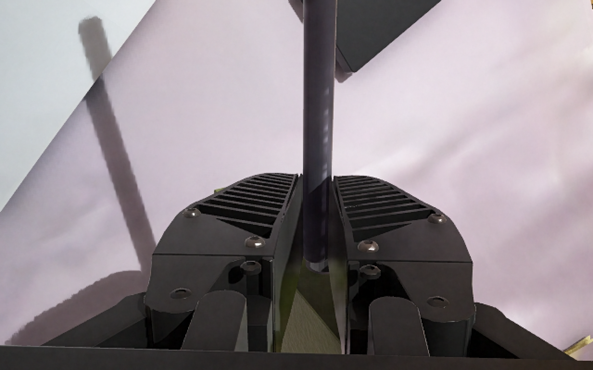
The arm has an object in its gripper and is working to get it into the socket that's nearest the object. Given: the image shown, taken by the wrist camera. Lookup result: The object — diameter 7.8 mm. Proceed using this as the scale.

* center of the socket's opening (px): (323, 263)
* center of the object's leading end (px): (315, 257)
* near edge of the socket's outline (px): (323, 272)
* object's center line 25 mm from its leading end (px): (317, 181)
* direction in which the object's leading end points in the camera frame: [0.00, 0.89, 0.45]
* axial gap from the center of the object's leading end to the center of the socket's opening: 5.0 mm
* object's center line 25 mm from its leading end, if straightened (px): (316, 182)
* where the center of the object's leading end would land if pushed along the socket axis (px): (315, 270)
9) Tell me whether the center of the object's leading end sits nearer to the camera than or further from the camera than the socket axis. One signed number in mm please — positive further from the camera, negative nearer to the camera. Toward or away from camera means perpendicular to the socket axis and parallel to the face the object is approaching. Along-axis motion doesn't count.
-4.0
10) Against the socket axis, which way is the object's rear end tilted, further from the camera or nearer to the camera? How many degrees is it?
0.5° further
